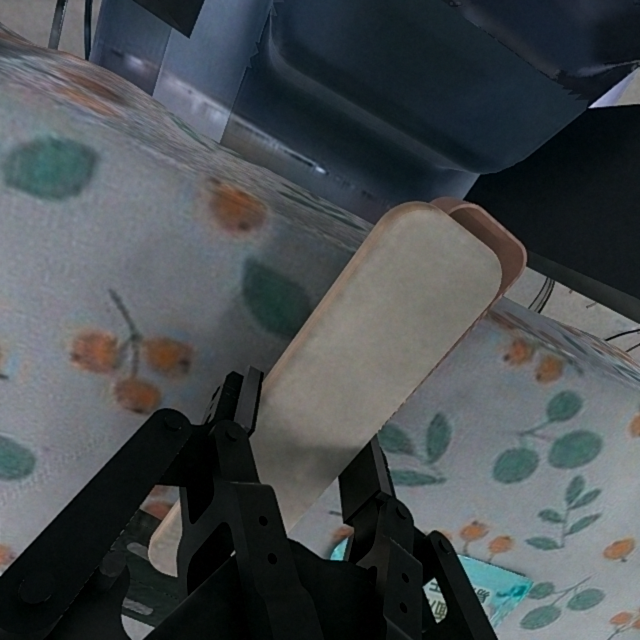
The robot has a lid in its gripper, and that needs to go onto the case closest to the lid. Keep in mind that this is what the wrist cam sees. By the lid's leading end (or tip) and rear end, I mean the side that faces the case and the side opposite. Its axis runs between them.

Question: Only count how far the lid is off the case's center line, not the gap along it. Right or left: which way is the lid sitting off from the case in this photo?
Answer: left
